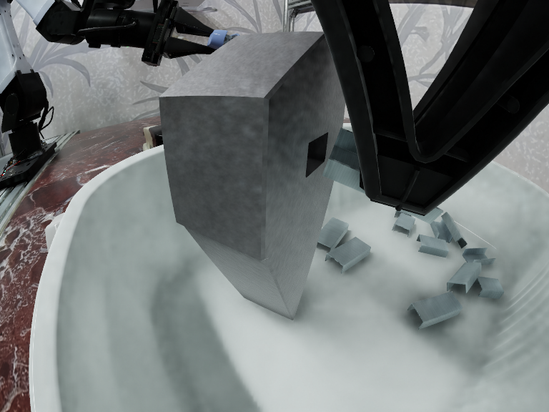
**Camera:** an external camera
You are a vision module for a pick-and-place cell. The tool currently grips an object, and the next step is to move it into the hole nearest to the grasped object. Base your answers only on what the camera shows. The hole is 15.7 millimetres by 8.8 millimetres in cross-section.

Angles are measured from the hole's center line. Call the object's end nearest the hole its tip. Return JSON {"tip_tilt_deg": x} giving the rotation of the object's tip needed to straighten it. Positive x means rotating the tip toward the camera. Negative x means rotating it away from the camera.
{"tip_tilt_deg": -13}
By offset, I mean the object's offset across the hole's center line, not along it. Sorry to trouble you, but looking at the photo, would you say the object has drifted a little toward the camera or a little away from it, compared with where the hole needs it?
toward
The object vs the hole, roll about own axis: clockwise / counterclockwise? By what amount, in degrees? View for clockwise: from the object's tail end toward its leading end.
22 degrees counterclockwise
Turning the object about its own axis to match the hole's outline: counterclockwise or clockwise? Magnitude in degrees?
22 degrees clockwise
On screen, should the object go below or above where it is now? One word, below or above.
below
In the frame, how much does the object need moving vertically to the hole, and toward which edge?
1.3 mm, toward the bottom edge
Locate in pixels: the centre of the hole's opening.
x=317, y=153
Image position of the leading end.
x=331, y=151
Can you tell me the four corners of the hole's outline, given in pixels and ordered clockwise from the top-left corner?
x=308, y=143, x=328, y=131, x=324, y=161, x=305, y=178
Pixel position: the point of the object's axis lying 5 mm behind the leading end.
x=351, y=159
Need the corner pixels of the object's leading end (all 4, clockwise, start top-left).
x=340, y=127, x=334, y=144, x=321, y=177, x=328, y=158
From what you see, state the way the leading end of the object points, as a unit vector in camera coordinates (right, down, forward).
[-0.91, -0.39, 0.14]
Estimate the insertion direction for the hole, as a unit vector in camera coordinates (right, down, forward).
[-0.88, -0.27, 0.39]
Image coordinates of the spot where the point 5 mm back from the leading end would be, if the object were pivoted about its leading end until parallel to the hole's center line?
x=351, y=155
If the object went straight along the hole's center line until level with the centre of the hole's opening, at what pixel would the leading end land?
x=315, y=147
